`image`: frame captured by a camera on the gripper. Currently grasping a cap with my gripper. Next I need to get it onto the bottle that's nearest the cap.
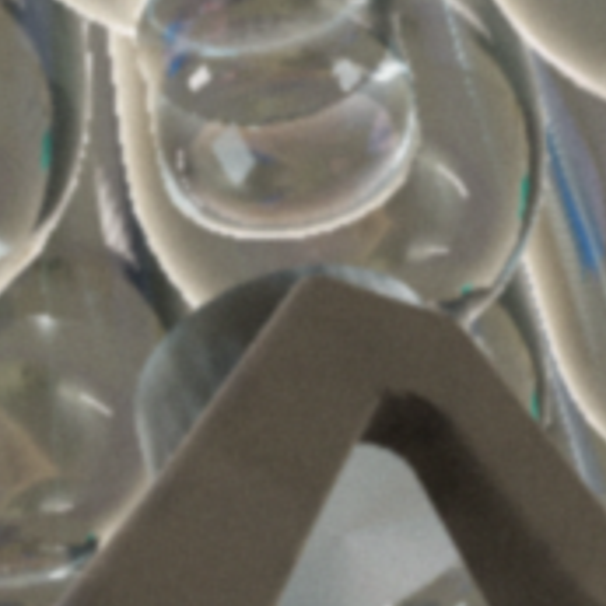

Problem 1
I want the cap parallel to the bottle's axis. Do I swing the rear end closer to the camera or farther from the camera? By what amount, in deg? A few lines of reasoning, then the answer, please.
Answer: Leading end at (288, 378)
10 mm back along its center line: (318, 465)
If it were straight, that would be at (306, 476)
The difference has a component of 6.9 px closer to the camera
At about 5.88 px/mm, that's 6.9 / 5.88 = 1.2 mm
Its rear end leans asin(1.2 / 10) = 7° that way, so its leading end points farther from the camera
=> Farther, 7°

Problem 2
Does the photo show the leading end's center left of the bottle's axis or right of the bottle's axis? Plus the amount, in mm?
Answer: Left, 4.3 mm

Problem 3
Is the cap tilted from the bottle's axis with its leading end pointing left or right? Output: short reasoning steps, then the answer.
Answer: Leading end at (288, 378)
10 mm back along its center line: (318, 465)
If it were straight, that would be at (306, 476)
The difference has a component of 14.4 px right
At about 11.71 px/mm, that's 14.4 / 11.71 = 1.2 mm
Its rear end leans asin(1.2 / 10) = 7° that way, so its leading end points left
=> Left

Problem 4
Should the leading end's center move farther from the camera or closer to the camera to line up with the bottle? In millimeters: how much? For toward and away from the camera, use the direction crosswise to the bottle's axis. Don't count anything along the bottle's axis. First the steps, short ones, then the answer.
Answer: Leading end at (288, 378), bottle at (293, 158)
Gap along the axis ≈ 17.5 mm
Pushed straight on, it lands at (260, 226)
Its miss has a component of 60.8 px farther from the camera
Scale that way ≈ 6.59 px/mm
Offset = 60.8 / 6.59 = 9.2 mm
=> Closer, 9.2 mm

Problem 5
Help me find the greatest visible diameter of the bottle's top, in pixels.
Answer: 264 px

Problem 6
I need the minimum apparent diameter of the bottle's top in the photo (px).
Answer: 168 px

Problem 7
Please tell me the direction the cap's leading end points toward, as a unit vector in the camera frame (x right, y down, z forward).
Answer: [-0.30, -0.60, 0.74]
